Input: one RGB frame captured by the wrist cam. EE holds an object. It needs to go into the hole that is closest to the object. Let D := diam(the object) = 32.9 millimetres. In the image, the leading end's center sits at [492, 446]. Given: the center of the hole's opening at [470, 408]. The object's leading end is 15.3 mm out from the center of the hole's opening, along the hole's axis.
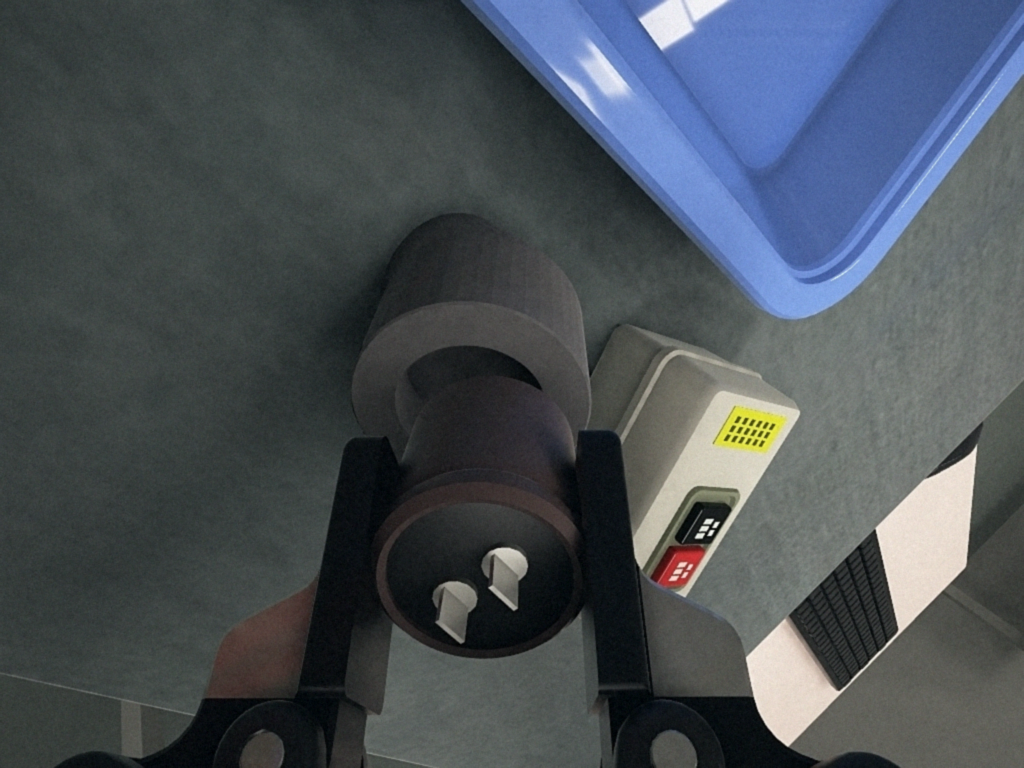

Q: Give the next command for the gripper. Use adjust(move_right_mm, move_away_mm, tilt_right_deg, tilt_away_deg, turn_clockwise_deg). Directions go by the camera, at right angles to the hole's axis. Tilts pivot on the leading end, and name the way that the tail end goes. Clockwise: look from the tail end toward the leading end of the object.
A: adjust(-5.6, 3.4, 1, 13, 0)

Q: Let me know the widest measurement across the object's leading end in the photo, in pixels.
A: 161 px

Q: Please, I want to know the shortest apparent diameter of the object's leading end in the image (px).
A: 139 px

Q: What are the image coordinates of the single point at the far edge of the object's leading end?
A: [484, 512]

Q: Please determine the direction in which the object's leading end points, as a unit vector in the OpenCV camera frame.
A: [0.02, -0.41, 0.91]

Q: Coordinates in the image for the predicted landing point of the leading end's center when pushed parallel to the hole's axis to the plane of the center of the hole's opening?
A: [496, 399]

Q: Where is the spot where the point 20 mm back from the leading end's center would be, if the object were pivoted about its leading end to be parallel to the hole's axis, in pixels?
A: [485, 524]
